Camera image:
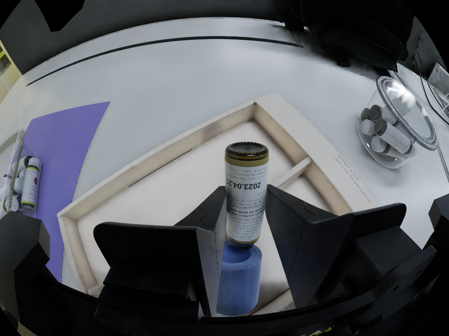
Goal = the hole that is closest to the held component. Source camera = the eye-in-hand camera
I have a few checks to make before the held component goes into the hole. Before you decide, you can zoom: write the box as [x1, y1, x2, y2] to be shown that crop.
[110, 120, 290, 300]
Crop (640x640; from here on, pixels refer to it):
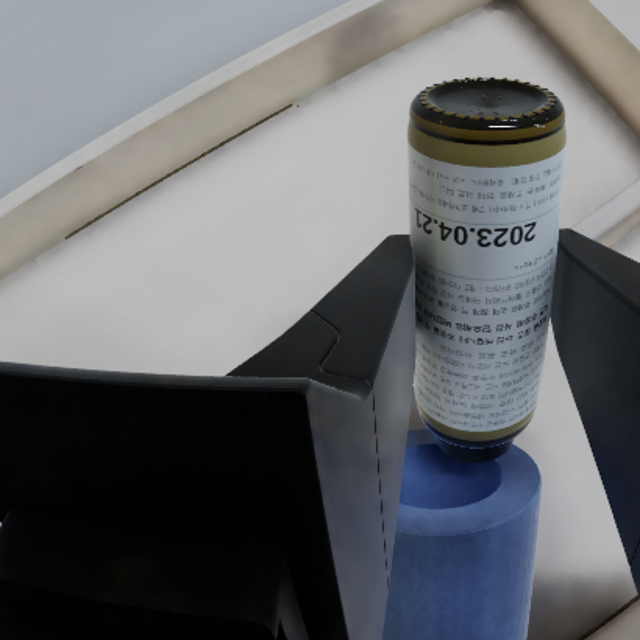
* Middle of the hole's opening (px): [437, 473]
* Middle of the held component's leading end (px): [474, 433]
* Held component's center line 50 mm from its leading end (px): [484, 216]
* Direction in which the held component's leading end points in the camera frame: [0.03, 0.91, 0.41]
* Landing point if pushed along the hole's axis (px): [474, 447]
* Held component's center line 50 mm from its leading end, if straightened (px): [477, 186]

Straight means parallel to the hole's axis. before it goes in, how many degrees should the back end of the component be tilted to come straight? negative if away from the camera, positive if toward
-20°

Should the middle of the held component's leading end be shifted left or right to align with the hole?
Left

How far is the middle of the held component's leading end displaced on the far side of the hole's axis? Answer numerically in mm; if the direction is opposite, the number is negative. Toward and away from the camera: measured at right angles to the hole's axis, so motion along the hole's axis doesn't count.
10.8
